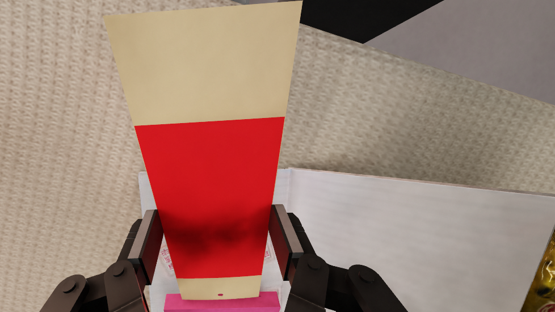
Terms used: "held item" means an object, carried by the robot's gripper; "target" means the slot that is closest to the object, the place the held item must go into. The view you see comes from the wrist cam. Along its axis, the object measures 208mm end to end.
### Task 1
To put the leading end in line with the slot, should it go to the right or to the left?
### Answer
right
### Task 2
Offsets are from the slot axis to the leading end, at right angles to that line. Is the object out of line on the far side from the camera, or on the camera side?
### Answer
On the camera side, 2.0 mm.
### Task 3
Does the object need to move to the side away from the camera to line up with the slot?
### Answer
Yes
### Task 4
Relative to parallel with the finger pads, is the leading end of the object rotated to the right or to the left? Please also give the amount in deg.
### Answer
0.1° left
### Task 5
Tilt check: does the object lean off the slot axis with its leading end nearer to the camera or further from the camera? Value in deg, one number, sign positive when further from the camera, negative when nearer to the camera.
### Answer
0.8
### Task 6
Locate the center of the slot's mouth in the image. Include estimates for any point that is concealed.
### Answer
(222,298)
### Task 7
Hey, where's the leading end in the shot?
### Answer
(220,298)
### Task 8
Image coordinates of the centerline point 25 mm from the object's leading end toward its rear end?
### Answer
(219,284)
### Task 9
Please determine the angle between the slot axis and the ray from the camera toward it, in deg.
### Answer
26.2
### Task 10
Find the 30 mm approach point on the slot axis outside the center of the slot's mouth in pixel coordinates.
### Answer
(222,280)
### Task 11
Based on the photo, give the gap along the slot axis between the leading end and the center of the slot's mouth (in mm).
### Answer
2.7
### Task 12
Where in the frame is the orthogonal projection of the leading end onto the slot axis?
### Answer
(222,296)
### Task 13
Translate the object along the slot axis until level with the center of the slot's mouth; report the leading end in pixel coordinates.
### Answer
(220,300)
